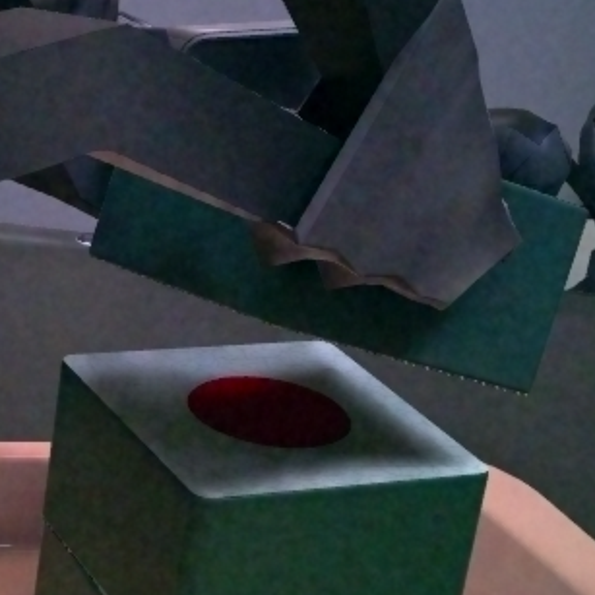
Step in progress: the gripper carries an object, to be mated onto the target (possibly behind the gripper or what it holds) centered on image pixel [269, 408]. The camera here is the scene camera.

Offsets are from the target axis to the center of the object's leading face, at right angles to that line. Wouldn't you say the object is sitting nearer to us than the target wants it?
Yes

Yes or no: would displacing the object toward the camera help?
No

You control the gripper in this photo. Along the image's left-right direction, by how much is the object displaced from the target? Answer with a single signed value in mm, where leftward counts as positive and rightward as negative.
-2.0 mm

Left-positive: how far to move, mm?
2.0 mm

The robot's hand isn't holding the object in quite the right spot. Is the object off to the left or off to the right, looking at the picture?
It's off to the right.

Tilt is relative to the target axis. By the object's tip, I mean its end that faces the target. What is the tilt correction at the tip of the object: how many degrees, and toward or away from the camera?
18° away from the camera

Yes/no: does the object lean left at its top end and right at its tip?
no

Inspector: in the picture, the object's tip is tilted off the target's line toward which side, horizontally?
Left

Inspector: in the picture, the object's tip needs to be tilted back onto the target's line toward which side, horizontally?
Right
